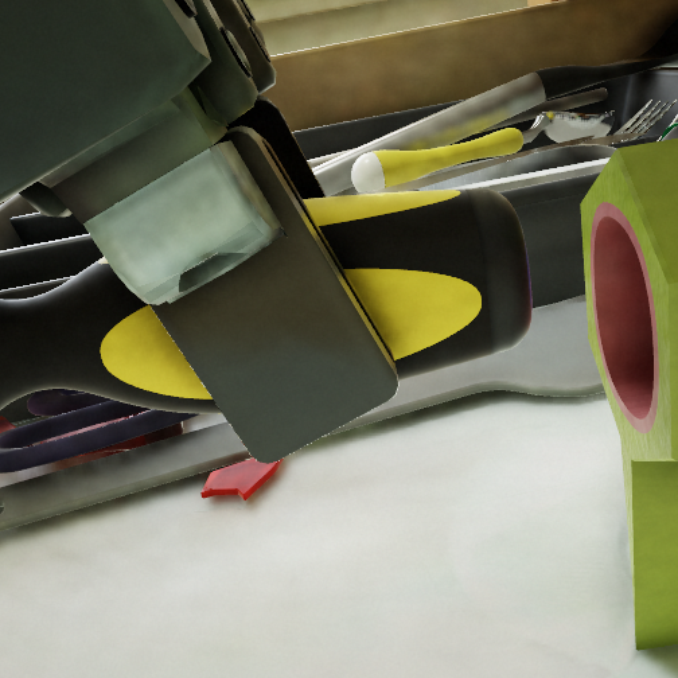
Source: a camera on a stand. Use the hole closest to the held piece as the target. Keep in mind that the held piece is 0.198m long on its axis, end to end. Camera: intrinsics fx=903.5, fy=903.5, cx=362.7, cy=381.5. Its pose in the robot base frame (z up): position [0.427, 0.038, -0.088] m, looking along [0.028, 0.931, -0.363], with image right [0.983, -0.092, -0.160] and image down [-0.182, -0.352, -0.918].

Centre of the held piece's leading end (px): (526, 263)
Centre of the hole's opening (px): (621, 317)
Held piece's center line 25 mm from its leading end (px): (353, 292)
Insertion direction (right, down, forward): [0.99, -0.16, -0.04]
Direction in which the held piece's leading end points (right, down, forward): [0.99, -0.16, -0.05]
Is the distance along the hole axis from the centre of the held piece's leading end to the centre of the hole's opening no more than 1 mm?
No
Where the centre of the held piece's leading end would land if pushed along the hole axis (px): (611, 250)
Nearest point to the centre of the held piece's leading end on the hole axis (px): (536, 331)
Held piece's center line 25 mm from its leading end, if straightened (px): (353, 292)
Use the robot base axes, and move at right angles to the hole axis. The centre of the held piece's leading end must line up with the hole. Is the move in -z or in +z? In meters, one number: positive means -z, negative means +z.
0.0092
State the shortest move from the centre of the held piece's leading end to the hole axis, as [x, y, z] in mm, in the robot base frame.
[-0.2, -2.9, -9.2]
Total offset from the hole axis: 0.0097 m
